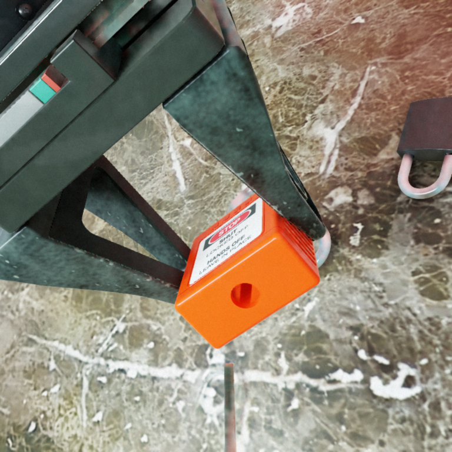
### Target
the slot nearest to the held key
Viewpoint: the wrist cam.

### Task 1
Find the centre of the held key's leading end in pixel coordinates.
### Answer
(228, 367)
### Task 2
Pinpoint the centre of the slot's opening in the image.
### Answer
(245, 295)
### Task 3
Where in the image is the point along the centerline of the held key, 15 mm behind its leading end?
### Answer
(229, 416)
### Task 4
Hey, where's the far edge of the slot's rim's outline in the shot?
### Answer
(244, 308)
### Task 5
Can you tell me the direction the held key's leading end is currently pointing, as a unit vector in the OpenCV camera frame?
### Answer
[-0.01, -0.43, 0.90]
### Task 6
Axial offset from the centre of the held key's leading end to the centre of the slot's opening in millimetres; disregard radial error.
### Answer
28 mm
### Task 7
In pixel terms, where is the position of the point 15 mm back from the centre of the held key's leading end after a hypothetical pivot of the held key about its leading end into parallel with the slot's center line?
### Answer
(224, 414)
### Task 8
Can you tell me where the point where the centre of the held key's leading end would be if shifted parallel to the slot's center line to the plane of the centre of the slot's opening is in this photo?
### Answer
(235, 302)
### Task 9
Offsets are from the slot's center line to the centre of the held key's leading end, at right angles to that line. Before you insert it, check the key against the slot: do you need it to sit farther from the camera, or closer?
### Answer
Closer
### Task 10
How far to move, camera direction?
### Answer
2 mm toward the camera.
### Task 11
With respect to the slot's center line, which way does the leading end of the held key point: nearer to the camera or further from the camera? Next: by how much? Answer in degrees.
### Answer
nearer, 1°
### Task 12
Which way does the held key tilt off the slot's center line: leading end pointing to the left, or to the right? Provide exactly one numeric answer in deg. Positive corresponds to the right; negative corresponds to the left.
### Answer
-4
